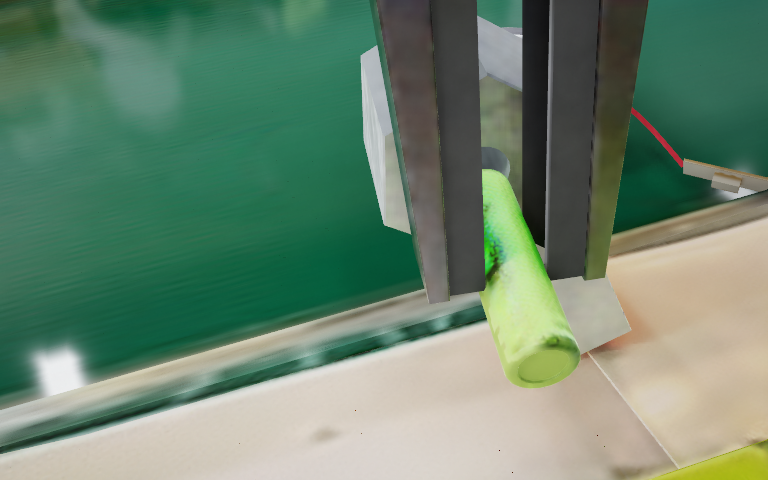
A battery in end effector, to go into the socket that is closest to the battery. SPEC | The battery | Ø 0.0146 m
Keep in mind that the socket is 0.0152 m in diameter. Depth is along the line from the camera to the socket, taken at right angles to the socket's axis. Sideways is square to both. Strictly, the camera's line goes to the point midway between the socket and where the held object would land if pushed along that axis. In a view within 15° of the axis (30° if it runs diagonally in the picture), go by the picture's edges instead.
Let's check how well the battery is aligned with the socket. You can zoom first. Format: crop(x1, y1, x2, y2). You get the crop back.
crop(320, 110, 580, 370)
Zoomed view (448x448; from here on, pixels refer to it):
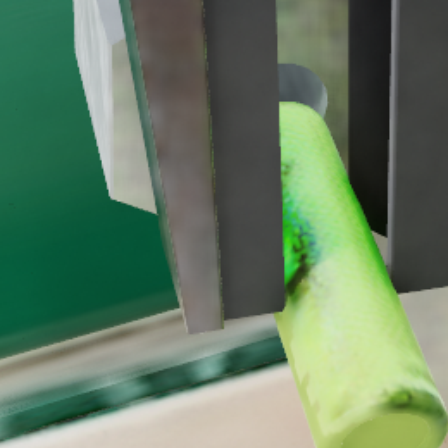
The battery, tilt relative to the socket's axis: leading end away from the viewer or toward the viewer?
toward
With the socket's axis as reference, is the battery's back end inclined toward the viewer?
no
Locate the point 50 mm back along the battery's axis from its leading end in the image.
x=380, y=428
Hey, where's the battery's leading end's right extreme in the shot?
x=324, y=120
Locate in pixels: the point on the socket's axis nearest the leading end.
x=276, y=116
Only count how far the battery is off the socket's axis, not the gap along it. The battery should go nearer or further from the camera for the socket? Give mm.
Nearer, 3.8 mm.
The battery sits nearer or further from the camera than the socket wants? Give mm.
Further, 3.8 mm.
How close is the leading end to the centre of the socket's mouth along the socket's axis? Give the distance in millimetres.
1.6 mm
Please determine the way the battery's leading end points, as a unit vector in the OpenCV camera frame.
[-0.14, -0.68, 0.72]
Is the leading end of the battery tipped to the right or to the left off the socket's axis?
right
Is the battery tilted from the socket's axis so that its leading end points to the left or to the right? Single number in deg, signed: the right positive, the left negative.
2
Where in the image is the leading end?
x=274, y=140
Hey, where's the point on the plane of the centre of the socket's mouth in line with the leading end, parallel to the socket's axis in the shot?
x=271, y=133
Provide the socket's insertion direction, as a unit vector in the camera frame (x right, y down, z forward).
[-0.15, -0.64, 0.75]
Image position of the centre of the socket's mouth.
x=273, y=110
